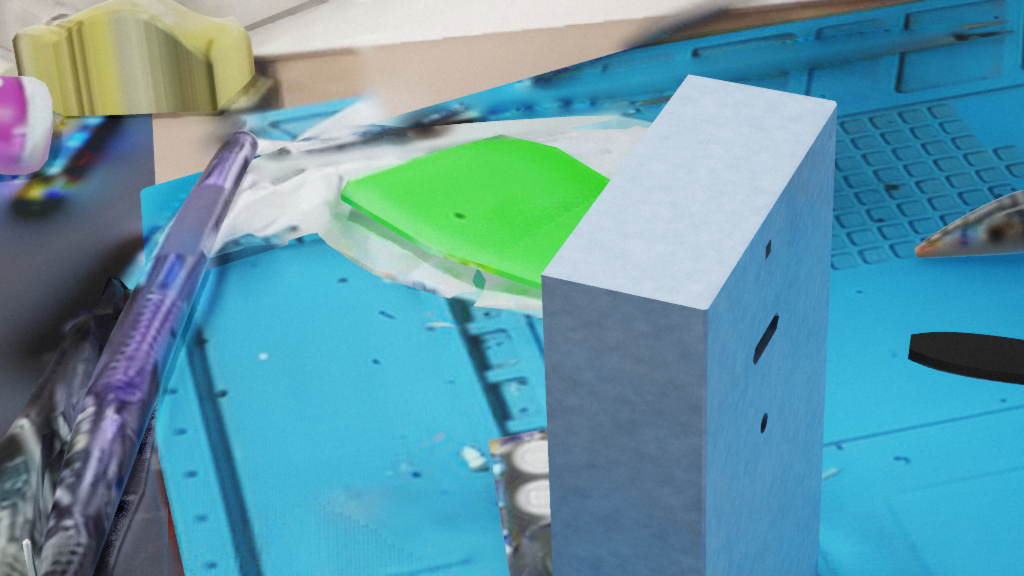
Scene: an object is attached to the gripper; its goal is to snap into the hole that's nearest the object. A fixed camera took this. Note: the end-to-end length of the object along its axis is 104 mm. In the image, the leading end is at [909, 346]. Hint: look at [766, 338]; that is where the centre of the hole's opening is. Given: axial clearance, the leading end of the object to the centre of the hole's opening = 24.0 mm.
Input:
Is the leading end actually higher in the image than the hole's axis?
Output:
yes
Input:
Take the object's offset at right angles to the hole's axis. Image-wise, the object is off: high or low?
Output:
High
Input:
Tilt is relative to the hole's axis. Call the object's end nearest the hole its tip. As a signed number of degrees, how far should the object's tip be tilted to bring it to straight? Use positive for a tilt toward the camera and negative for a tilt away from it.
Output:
-12°
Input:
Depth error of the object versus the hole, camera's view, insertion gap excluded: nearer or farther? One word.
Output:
farther
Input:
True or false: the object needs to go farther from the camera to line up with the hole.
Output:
False
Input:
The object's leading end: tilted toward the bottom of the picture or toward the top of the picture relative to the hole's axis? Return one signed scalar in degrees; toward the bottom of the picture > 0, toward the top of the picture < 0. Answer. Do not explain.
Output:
+4
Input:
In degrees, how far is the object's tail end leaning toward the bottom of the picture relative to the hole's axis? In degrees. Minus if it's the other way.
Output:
-4
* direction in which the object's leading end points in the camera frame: [-0.98, -0.13, 0.15]
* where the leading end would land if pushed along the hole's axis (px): [772, 317]
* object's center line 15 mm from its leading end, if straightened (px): [997, 365]
